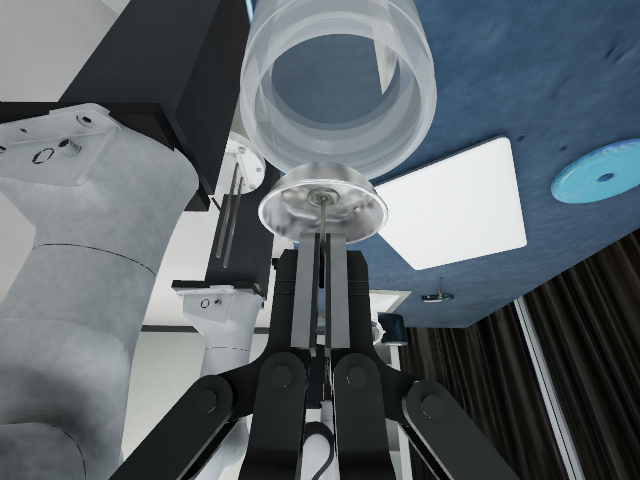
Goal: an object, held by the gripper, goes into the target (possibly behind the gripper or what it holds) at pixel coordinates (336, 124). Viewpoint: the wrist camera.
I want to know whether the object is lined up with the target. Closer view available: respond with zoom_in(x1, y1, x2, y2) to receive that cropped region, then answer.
zoom_in(130, 0, 510, 380)
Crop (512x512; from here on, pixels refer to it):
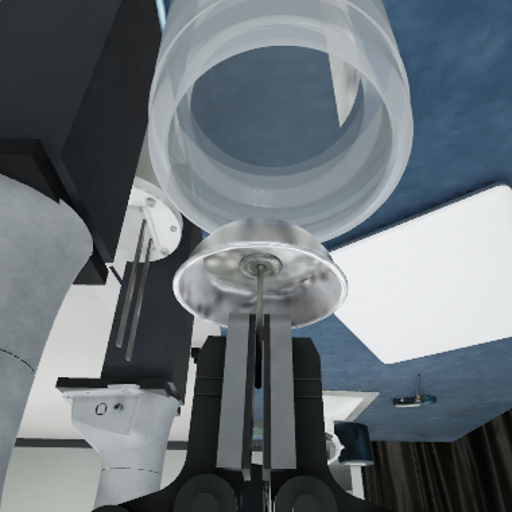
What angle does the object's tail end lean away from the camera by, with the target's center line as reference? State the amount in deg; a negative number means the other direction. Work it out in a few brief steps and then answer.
If it were straight, the object would be seen about 50° from end-on
It's seen about 54° from end-on
Its tail end leans 54 - 50 = 4° away from the camera, so its leading end points toward the camera
Answer: 4
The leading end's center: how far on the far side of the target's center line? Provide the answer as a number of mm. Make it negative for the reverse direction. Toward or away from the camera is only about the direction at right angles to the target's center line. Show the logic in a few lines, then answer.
Leading end at [261, 251], target at [278, 167]
Gap along the axis ≈ 5.0 mm
Pushed straight in, it lands at [261, 238]
Its miss has a component of 70.2 px away from the camera
Scale that way ≈ 2.79 px/mm
Offset = 70.2 / 2.79 = 25.2 mm
Answer: 25.2
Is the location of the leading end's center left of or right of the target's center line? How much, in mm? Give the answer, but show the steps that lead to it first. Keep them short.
Leading end at [261, 251], target at [278, 167]
Gap along the axis ≈ 5.0 mm
Pushed straight in, it lands at [261, 238]
Its miss has a component of 16.5 px left
Scale that way ≈ 3.72 px/mm
Offset = 16.5 / 3.72 = 4.4 mm
Answer: Left, 4.4 mm
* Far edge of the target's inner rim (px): [276, 242]
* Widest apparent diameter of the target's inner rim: 228 px
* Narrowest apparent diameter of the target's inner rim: 193 px
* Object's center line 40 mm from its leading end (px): [258, 385]
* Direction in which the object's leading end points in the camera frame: [0.02, -0.90, 0.44]
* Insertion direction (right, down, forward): [0.02, -0.87, 0.50]
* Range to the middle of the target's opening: 10.4 cm
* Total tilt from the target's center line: 4°
